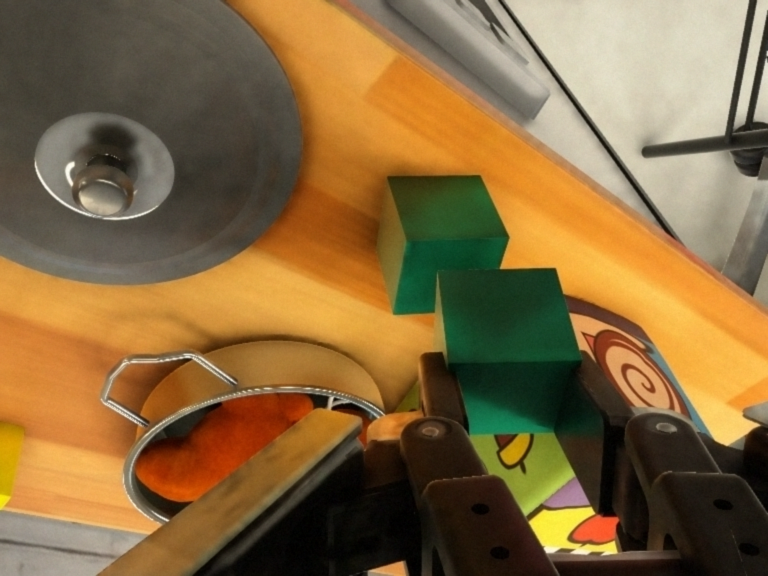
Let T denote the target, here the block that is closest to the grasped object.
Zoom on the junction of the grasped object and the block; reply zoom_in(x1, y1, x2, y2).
zoom_in(310, 120, 670, 480)
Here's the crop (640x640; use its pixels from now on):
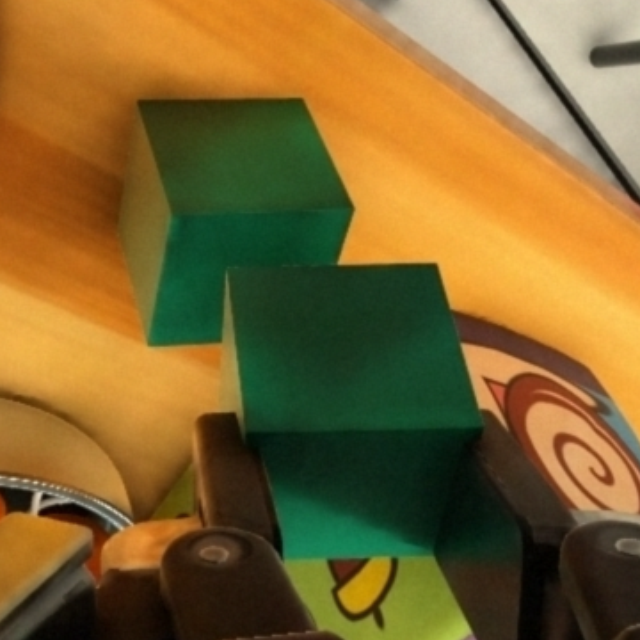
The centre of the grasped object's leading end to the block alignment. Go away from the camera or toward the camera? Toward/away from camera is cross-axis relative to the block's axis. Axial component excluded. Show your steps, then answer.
Leading end at (322, 334), block at (248, 281)
Gap along the axis ≈ 18.3 mm
Pushed straight on, it lands at (288, 250)
Its miss has a component of 14.6 px toward the camera
Scale that way ≈ 4.34 px/mm
Offset = 14.6 / 4.34 = 3.4 mm
Final answer: Away
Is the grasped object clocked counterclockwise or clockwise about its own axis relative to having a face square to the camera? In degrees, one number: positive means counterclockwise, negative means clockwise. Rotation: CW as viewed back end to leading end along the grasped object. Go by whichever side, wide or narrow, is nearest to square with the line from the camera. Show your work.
Across its leading end, its midline runs from (221, 336) to (422, 331)
Square to the camera, that would run from (223, 351) to (423, 316)
So it's rolled about 13° clockwise
Final answer: -13
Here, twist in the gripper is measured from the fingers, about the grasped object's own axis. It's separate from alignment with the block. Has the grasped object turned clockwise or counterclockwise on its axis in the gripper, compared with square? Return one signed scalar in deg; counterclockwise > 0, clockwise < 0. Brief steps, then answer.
Across its leading end, its midline runs from (221, 336) to (422, 331)
Square in the fingers, that would run from (221, 336) to (422, 331)
So it's rolled about 0°
Final answer: 0
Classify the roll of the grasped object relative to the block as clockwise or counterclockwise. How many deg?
7° counterclockwise
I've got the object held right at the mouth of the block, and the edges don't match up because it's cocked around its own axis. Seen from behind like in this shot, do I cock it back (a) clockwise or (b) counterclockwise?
a
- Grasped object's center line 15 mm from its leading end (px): (336, 414)
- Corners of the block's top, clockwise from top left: (171, 213), (357, 207), (315, 340), (146, 349)
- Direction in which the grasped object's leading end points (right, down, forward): [-0.03, -0.72, 0.70]
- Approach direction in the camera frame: [-0.18, -0.70, 0.69]
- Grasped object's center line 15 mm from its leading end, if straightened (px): (353, 412)
